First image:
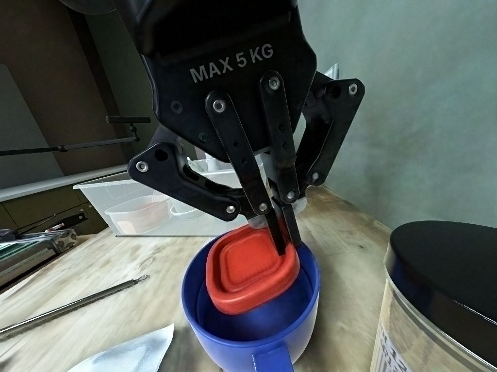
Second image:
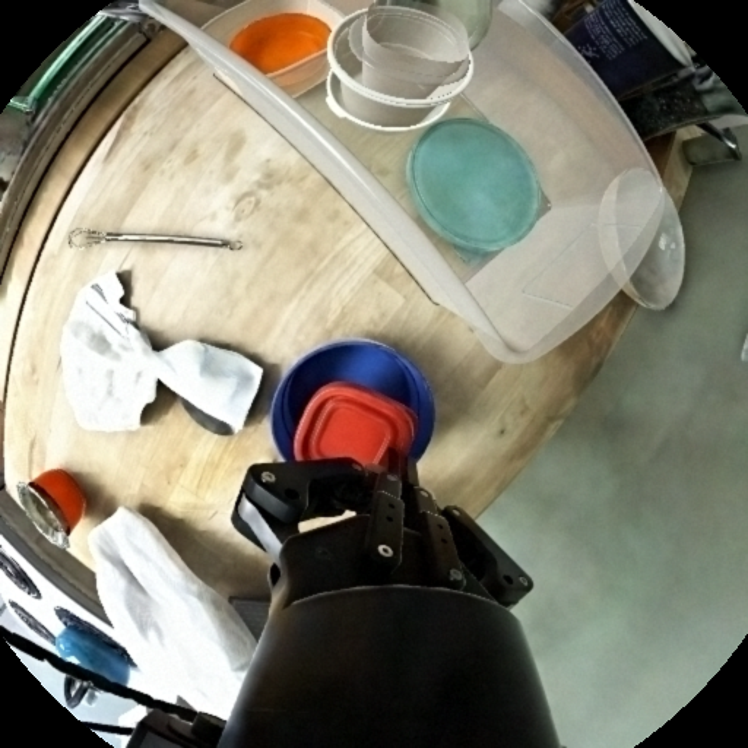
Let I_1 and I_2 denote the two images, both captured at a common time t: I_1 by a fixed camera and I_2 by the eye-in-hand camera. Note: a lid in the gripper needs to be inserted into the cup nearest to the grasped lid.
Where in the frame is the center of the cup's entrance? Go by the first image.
[249, 261]
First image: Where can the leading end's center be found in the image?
[252, 257]
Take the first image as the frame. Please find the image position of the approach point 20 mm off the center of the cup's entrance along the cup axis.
[245, 241]
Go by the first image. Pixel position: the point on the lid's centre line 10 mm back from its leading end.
[247, 248]
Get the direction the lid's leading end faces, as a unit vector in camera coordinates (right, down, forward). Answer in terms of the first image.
[0.33, 0.88, 0.34]
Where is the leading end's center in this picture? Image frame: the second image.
[356, 437]
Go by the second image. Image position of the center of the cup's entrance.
[354, 425]
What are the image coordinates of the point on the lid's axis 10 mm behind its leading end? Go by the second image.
[354, 444]
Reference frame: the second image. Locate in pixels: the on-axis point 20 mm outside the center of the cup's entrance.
[357, 439]
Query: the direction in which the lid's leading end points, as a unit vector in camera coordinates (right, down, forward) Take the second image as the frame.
[0.06, -0.18, 0.98]
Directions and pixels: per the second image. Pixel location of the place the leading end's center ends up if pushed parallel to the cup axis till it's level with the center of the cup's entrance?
[355, 432]
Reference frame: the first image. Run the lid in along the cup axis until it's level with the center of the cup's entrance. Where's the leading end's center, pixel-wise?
[253, 264]
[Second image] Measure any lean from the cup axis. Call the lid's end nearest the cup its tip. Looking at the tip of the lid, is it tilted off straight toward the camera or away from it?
Away
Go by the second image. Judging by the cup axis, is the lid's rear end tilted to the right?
no
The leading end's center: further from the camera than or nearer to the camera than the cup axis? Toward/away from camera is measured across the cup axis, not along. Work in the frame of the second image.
further
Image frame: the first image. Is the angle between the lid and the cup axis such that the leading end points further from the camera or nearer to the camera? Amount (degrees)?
further, 2.3°
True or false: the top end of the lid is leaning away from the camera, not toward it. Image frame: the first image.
False
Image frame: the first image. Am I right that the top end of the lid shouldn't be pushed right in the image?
No
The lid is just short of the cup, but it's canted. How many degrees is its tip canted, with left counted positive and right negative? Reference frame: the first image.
-11.7°
